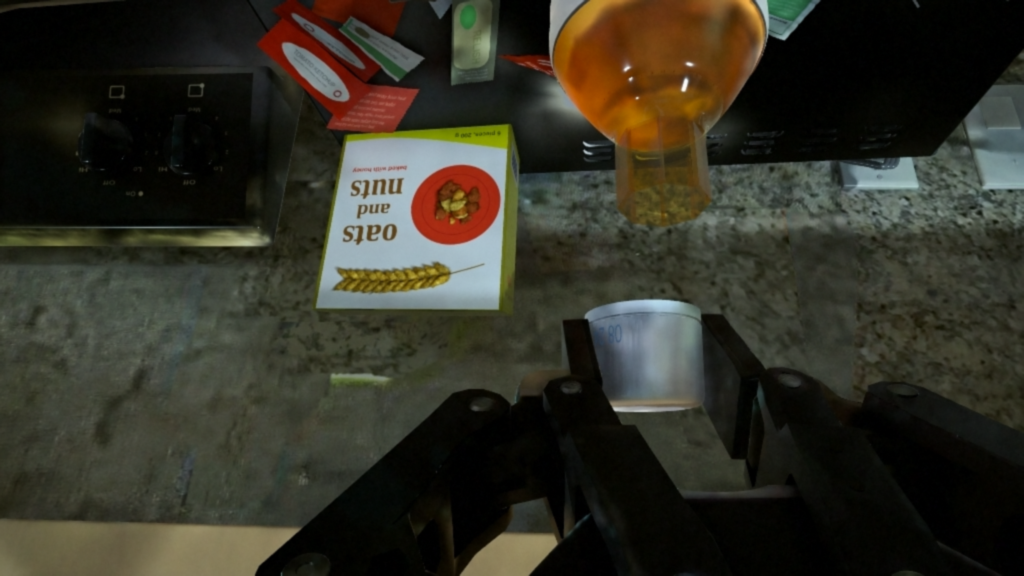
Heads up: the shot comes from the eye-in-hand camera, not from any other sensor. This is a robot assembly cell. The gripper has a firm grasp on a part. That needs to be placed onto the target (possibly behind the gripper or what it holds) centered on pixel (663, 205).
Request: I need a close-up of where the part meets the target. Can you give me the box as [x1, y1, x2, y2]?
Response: [430, 100, 830, 500]
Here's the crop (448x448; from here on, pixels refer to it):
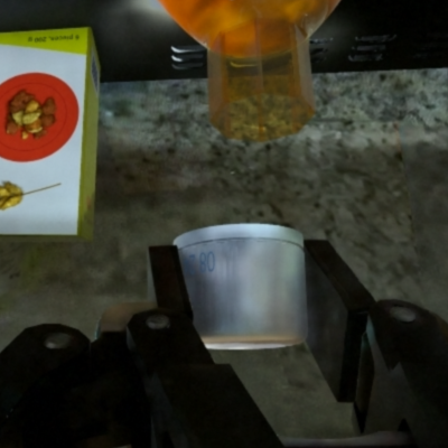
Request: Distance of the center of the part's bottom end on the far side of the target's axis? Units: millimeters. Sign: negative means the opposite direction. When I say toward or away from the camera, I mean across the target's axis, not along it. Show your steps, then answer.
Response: Leading end at (237, 241), target at (261, 118)
Gap along the axis ≈ 30.1 mm
Pushed straight on, it lands at (230, 132)
Its miss has a component of 11.2 px further from the camera
Scale that way ≈ 1.96 px/mm
Offset = 11.2 / 1.96 = 5.7 mm
Answer: 5.7
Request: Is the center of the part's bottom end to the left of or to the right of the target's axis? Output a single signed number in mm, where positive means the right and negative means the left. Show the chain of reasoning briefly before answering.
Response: Leading end at (237, 241), target at (261, 118)
Gap along the axis ≈ 30.1 mm
Pushed straight on, it lands at (230, 132)
Its miss has a component of 32.2 px to the left
Scale that way ≈ 4.03 px/mm
Offset = 32.2 / 4.03 = 8.0 mm
Answer: -8.0
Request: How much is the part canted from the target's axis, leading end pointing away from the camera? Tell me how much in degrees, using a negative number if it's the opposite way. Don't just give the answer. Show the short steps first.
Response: Leading end at (237, 241)
20 mm back along its center line: (241, 324)
If it were straight, that would be at (242, 322)
The difference has a component of 2.1 px further from the camera
At about 1.05 px/mm, that's 2.1 / 1.05 = 2.0 mm
Its back end leans asin(2.0 / 20) = 6° that way, so its leading end points nearer to the camera
Answer: -6
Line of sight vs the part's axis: 75°
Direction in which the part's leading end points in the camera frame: [0.01, -0.95, 0.30]
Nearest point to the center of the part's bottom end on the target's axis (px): (270, 230)
